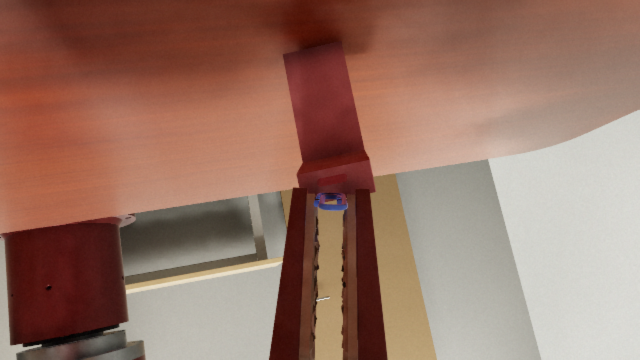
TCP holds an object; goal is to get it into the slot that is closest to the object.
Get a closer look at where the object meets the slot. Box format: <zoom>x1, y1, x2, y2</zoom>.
<zoom>300, 150, 400, 250</zoom>
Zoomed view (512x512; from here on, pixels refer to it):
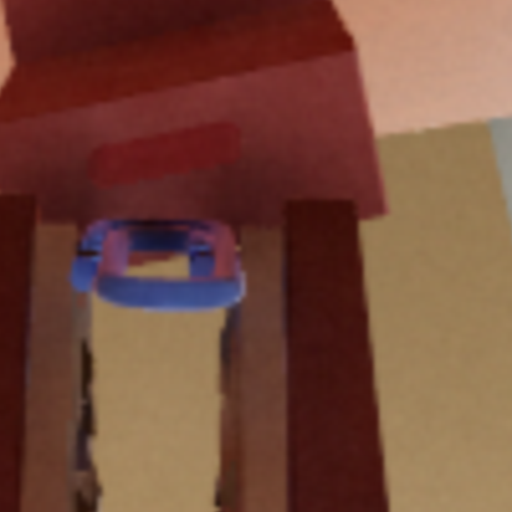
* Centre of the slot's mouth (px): (164, 154)
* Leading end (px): (160, 228)
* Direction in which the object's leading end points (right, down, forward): [0.03, -0.07, 1.00]
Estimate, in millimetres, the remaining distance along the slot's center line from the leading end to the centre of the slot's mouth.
Can't tell exactly from nearly end-on: roughly 0 to 10 mm. A side view would settle it.
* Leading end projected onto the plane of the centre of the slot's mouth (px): (161, 216)
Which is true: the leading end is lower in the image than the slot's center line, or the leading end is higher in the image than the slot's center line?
Lower
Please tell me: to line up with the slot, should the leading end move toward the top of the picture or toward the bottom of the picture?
Up
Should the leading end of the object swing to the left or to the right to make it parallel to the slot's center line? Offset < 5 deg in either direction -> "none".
none
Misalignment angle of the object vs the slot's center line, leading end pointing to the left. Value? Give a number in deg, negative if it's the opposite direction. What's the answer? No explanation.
0
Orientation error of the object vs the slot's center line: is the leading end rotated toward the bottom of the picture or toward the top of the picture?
Down
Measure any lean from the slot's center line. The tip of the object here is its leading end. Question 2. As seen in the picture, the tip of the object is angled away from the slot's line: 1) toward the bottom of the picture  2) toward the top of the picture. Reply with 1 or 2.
1
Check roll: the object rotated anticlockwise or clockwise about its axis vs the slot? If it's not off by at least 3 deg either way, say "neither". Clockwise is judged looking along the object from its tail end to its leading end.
Clockwise
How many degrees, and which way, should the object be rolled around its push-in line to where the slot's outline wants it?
13° counterclockwise.
